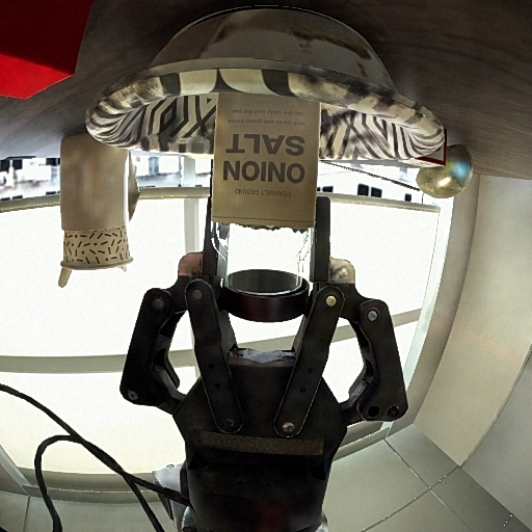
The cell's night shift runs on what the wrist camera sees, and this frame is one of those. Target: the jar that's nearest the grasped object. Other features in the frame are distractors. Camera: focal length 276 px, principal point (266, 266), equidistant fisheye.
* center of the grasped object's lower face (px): (266, 281)
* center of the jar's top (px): (261, 279)
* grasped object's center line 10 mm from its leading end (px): (265, 299)
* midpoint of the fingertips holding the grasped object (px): (268, 196)
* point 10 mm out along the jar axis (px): (260, 299)
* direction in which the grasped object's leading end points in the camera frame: [0.05, -0.96, -0.27]
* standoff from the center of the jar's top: 2 mm
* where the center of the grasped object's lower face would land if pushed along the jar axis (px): (266, 276)
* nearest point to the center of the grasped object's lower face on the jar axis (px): (261, 284)
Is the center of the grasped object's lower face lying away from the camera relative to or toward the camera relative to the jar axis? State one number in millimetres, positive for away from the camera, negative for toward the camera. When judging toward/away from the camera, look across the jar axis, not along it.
5
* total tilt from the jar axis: 0°
